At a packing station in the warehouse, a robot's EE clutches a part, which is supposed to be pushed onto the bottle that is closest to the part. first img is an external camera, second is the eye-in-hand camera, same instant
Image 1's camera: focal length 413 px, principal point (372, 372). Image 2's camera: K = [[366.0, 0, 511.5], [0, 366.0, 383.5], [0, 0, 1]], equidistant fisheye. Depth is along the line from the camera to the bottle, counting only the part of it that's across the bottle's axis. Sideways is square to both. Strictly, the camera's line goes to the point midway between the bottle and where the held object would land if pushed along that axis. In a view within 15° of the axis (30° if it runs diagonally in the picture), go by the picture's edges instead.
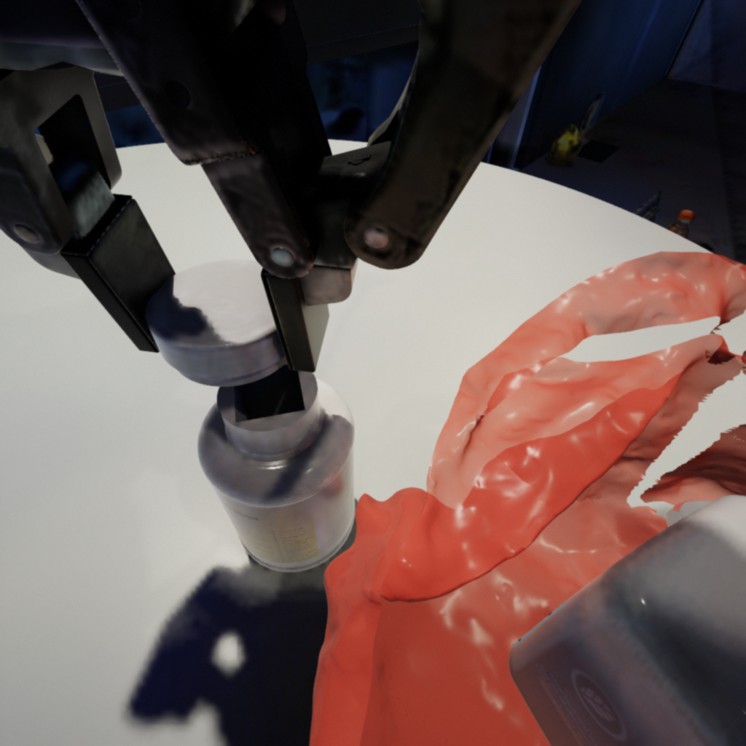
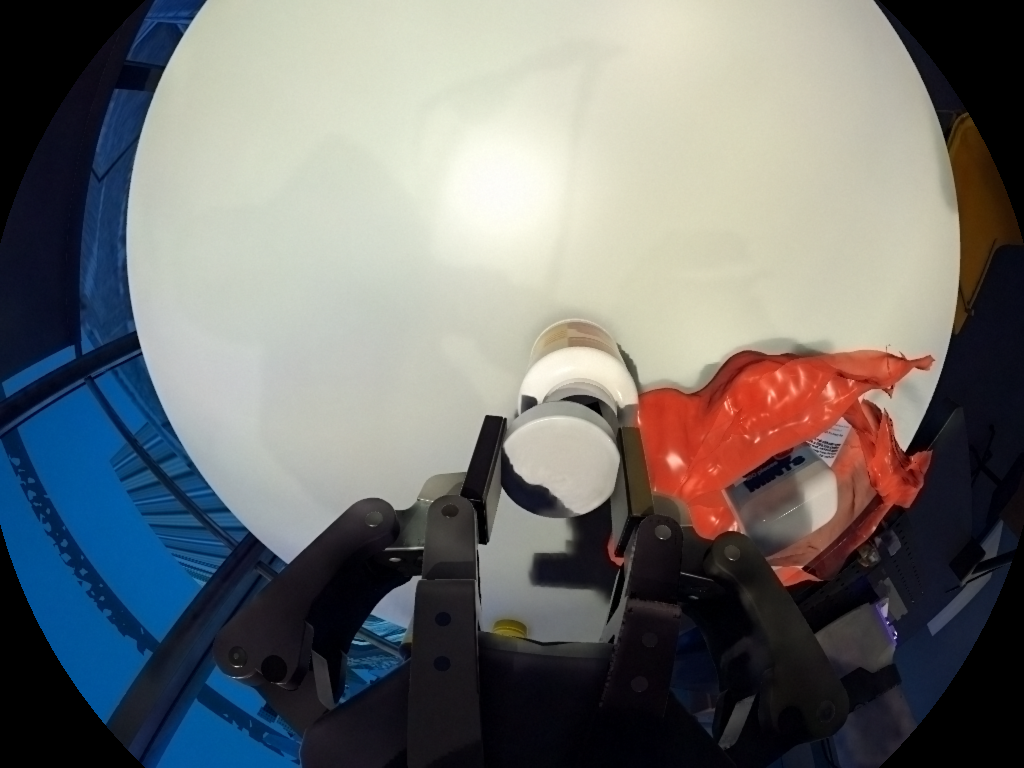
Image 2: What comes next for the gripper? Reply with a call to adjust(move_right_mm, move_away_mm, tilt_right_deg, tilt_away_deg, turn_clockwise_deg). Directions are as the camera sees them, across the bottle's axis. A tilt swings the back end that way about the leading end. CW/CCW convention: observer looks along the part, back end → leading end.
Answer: adjust(7.5, 3.6, -1, 1, 0)
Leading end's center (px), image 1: (235, 341)
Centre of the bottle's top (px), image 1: (267, 390)
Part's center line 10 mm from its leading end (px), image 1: (228, 314)
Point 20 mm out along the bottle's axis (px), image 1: (256, 345)
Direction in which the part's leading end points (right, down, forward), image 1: [-0.04, 0.69, 0.72]
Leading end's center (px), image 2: (559, 447)
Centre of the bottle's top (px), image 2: (579, 431)
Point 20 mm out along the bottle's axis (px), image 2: (581, 458)
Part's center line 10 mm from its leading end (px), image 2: (559, 463)
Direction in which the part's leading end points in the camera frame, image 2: [0.13, -0.36, 0.92]
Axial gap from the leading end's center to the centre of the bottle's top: 17.9 mm
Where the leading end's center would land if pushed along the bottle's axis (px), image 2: (560, 423)
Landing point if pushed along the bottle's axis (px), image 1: (247, 381)
